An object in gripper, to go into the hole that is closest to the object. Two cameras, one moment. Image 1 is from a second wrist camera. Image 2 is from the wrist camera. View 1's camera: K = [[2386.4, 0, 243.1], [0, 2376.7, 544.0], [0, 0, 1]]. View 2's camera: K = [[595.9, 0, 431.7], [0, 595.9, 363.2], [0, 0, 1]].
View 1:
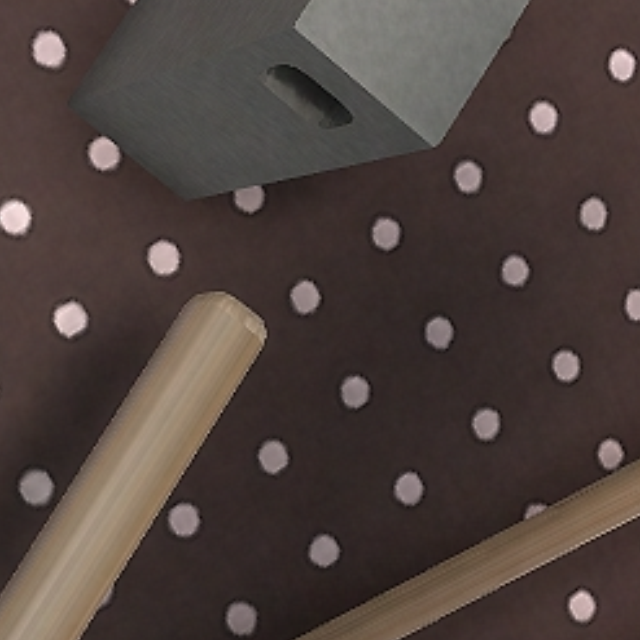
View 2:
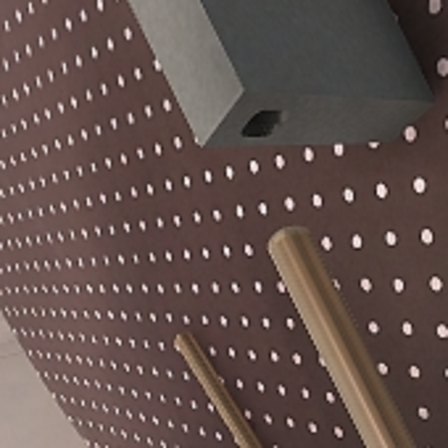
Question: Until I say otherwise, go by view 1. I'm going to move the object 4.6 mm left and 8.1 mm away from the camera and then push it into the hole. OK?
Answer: Yes. It's already straight, so go ahead.
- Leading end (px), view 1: (236, 306)
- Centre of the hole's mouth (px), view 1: (305, 97)
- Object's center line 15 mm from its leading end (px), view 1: (141, 455)
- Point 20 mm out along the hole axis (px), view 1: (186, 281)
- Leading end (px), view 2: (284, 231)
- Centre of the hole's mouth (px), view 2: (265, 123)
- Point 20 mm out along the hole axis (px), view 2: (313, 221)
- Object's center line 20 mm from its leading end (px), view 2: (336, 336)
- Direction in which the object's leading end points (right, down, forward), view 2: [-0.44, -0.90, 0.00]
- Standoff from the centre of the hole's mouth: 21.8 mm
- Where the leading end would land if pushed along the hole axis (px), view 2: (227, 116)
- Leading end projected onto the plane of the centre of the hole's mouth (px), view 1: (370, 96)
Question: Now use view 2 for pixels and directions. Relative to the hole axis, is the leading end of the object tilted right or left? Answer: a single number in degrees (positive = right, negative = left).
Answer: 0
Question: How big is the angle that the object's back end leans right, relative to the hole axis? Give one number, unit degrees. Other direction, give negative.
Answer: 0
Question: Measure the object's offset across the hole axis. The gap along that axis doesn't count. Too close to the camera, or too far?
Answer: Too close.
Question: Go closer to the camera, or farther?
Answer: Farther.
